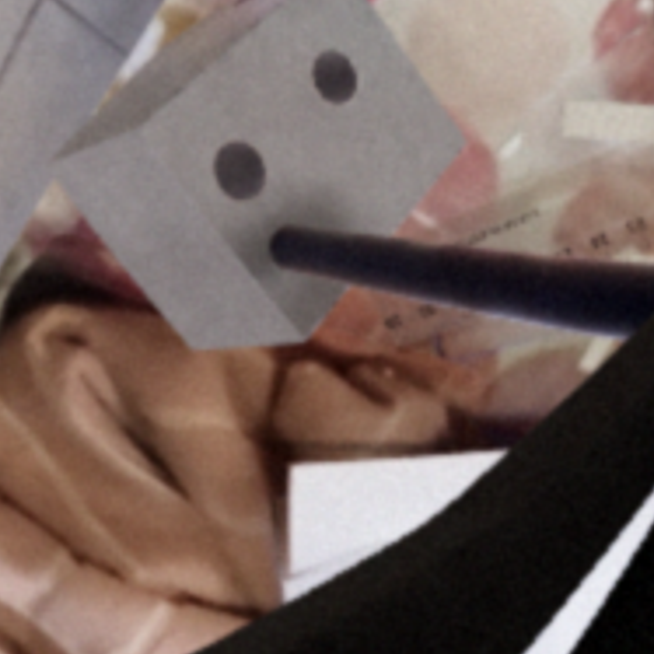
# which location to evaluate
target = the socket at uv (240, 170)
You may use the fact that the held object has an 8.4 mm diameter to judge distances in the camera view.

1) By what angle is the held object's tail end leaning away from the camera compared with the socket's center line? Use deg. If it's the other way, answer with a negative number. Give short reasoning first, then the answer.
Leading end at [290, 247]
50 mm back along its center line: [416, 270]
If it were straight, that would be at [483, 206]
The difference has a component of 70.9 px closer to the camera
At about 5.18 px/mm, that's 70.9 / 5.18 = 13.7 mm
Its tail end leans asin(13.7 / 50) = 16° that way, so its leading end points farther from the camera
Answer: -16
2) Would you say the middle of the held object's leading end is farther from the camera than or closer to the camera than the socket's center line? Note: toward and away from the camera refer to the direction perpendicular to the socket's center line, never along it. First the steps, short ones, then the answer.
Leading end at [290, 247], socket at [240, 170]
Gap along the axis ≈ 4.5 mm
Pushed straight in, it lands at [276, 249]
Its miss has a component of 14.7 px farther from the camera
Scale that way ≈ 4.56 px/mm
Offset = 14.7 / 4.56 = 3.2 mm
Answer: Farther
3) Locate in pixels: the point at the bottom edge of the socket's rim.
[247, 200]
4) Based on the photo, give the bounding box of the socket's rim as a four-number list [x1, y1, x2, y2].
[214, 141, 265, 200]
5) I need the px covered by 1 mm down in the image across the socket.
5.6
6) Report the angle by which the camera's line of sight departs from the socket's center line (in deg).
33
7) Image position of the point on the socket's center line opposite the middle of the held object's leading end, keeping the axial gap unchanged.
[253, 166]
